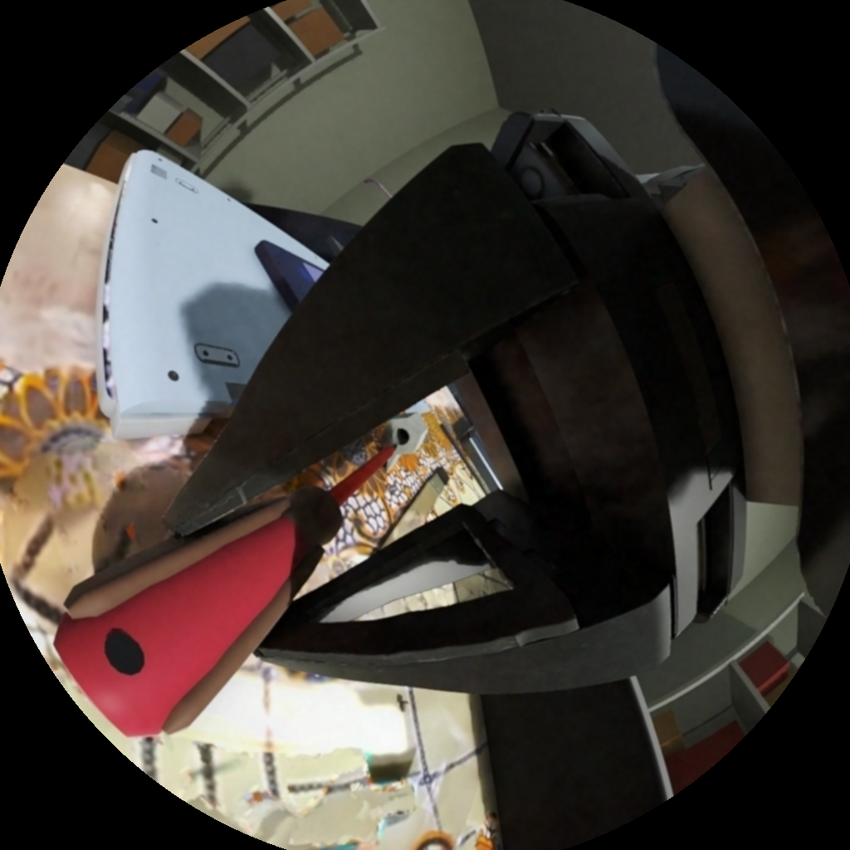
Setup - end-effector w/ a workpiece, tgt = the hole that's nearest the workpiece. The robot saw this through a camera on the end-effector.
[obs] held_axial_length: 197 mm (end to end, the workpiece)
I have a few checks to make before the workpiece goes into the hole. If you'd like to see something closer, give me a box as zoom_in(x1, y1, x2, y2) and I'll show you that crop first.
zoom_in(340, 390, 440, 490)
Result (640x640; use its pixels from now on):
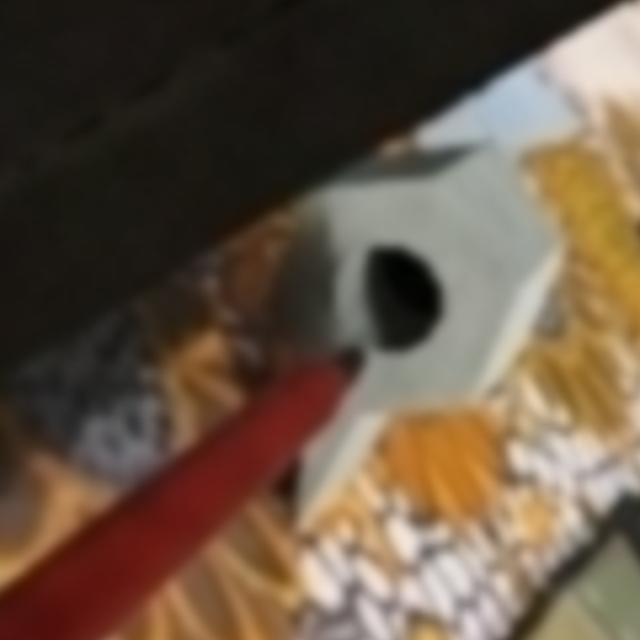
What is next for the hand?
Tilt the workpiece's back end 3 degrees toward the bottom of the picture, pivoting on its leading end. Shift the workpiece 2.6 mm to the right and 5.6 mm toward the top of the picture. Then guide it straight in.
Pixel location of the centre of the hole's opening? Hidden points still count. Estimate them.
(389, 299)
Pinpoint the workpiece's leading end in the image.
(361, 354)
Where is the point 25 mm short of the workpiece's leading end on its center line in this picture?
(290, 407)
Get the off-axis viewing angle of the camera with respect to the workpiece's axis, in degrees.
19
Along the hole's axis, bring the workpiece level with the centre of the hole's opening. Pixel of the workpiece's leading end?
(365, 351)
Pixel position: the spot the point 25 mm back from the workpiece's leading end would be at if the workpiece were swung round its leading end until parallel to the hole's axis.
(287, 420)
